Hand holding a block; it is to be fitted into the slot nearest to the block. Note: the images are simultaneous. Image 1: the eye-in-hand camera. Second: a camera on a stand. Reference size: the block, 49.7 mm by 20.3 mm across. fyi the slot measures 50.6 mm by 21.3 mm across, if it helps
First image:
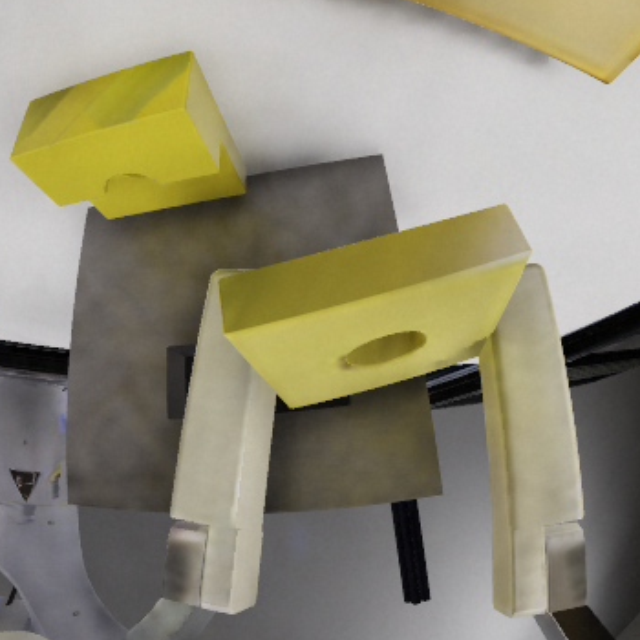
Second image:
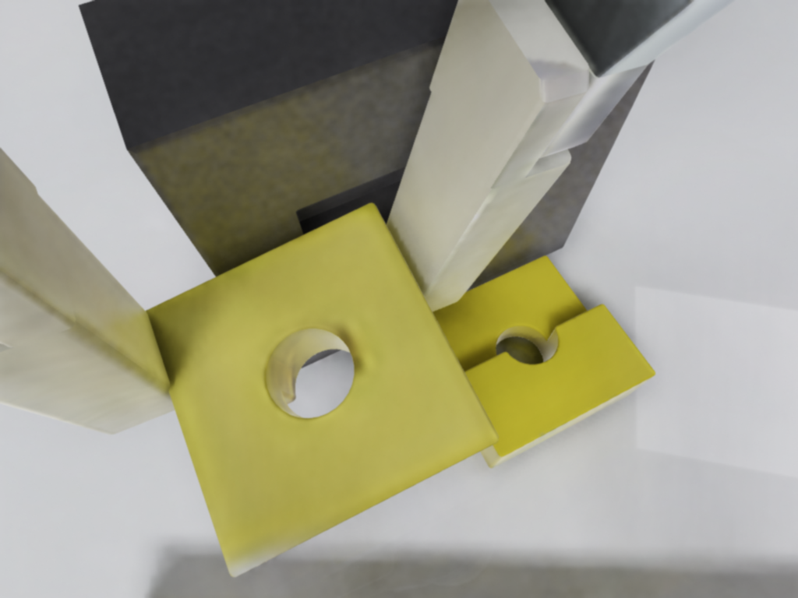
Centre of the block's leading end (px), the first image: (376, 348)
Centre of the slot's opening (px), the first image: (251, 376)
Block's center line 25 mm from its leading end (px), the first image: (373, 307)
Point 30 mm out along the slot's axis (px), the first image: (211, 351)
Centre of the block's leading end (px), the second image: (275, 273)
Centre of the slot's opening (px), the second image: (410, 197)
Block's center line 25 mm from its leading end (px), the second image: (321, 377)
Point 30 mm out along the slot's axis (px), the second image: (479, 304)
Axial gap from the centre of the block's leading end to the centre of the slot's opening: 3 mm
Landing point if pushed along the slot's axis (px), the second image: (270, 262)
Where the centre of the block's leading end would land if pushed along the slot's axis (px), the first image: (377, 350)

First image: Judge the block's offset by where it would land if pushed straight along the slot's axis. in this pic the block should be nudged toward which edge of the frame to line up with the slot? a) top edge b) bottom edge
b

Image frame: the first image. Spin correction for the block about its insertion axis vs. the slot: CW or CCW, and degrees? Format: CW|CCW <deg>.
CW 8

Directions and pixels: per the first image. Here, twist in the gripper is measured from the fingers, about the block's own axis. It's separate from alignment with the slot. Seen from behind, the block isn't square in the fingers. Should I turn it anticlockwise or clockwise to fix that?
clockwise

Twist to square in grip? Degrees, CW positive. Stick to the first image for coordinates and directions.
+15°

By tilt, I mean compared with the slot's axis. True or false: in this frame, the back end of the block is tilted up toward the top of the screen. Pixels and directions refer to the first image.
True

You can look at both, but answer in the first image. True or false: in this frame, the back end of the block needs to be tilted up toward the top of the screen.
False
